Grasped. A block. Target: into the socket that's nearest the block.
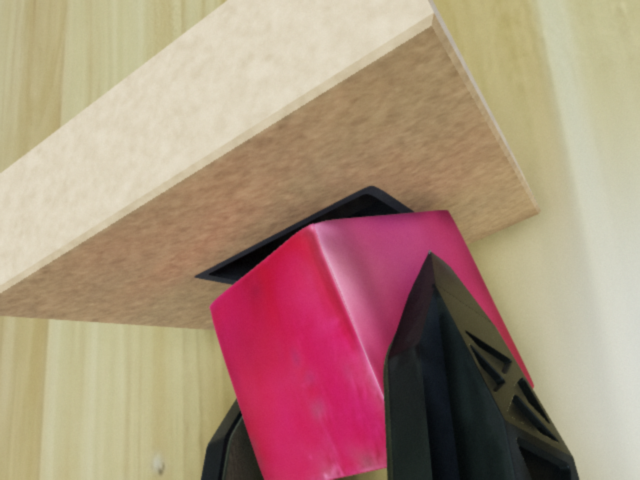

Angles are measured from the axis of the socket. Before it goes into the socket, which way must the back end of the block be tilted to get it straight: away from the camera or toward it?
The back end must be tilted 5° toward the camera.

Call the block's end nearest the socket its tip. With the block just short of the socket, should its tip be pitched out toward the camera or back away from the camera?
Back away from the camera

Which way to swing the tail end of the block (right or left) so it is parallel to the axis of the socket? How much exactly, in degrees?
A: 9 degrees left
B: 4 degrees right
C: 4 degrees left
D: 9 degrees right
C

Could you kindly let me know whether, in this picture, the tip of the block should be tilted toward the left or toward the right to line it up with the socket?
The tip should be tilted toward the right.

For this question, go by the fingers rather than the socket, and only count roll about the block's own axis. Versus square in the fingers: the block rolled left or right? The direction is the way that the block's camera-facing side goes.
left

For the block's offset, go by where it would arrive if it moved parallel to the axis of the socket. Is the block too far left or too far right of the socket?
left

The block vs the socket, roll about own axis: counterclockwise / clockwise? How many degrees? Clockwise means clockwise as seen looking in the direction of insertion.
22 degrees counterclockwise

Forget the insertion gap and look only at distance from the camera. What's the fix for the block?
Move it away from the camera.
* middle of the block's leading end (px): (328, 256)
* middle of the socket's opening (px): (330, 253)
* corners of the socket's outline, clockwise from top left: (207, 274), (368, 191), (434, 234), (304, 294)
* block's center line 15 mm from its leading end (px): (354, 322)
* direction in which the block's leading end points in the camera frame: [-0.36, -0.89, 0.27]
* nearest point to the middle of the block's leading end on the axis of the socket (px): (335, 268)
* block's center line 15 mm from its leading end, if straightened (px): (349, 323)
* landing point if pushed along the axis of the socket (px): (322, 239)
